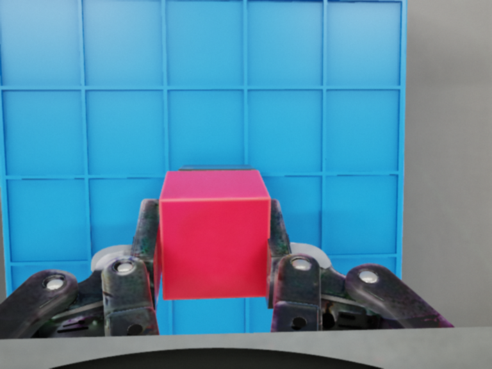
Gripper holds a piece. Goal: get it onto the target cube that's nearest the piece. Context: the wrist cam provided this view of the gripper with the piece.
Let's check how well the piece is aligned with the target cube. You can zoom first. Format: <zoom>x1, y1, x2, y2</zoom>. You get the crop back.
<zoom>130, 120, 310, 300</zoom>
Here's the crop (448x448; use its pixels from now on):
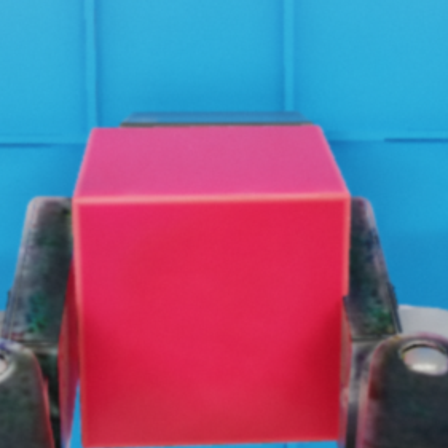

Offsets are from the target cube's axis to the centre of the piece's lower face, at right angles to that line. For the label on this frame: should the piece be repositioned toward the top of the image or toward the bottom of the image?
Bottom

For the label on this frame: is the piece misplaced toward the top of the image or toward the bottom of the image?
Top

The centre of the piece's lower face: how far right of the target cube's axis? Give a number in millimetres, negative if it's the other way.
-2

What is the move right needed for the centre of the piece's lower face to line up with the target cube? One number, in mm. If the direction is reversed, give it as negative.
+2

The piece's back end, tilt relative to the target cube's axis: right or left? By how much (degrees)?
right, 1°

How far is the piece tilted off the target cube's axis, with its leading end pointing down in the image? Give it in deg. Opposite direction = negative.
-11

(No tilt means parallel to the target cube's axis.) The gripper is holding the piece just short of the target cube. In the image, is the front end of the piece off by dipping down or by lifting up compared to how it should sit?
up
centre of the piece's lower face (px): [207, 234]
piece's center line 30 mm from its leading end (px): [212, 310]
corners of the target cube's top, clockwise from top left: [117, 122], [315, 120], [315, 313], [120, 316]
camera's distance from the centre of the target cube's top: 22.2 cm
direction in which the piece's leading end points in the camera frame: [-0.09, -0.28, 0.96]
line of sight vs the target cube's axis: 8°

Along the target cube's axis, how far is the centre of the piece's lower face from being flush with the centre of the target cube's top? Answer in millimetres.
Unclear when looking along the axis: about 15 to 38 mm. A look from the side would settle it.
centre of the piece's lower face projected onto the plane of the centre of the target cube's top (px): [207, 208]
